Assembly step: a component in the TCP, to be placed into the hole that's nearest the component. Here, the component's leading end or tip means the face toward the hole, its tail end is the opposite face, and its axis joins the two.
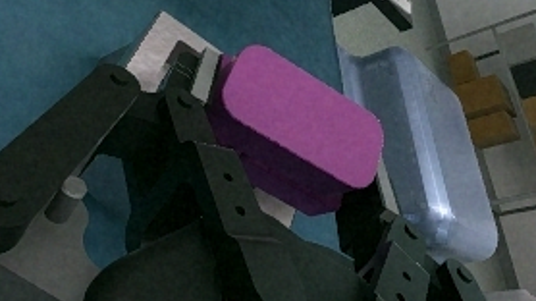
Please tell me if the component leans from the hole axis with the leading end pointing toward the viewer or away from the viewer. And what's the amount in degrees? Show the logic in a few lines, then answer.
If it were straight, the component would be seen about 36° from end-on
It's seen about 28° from end-on
Its tail end leans 36 - 28 = 8° toward the viewer, so its leading end points away from the viewer
Answer: 8° away
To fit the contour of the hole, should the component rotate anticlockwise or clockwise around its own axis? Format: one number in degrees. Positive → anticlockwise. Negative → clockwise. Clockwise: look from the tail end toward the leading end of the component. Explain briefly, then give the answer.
Across its leading end, its midline runs from [187, 101] to [324, 180]
Matched to the hole, that would run from [188, 100] to [323, 182]
So it's rolled about 1° anticlockwise
Answer: -1
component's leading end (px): [257, 142]
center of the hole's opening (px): [227, 113]
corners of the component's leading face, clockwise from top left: [205, 68], [334, 146], [312, 218], [168, 138]
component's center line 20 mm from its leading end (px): [281, 129]
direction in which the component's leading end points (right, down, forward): [-0.45, 0.41, 0.80]
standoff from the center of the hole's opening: 10.1 mm
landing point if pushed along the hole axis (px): [244, 149]
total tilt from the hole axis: 7°
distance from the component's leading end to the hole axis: 15.8 mm
